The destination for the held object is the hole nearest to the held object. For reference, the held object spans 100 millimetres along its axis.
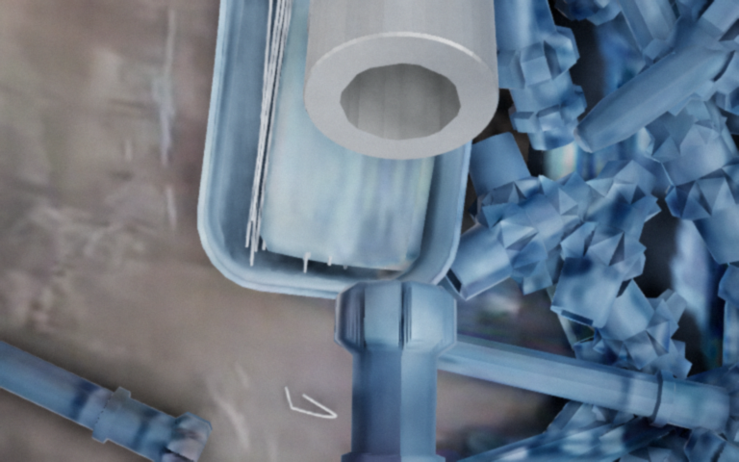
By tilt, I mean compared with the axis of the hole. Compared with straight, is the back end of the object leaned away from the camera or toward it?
Away from the camera
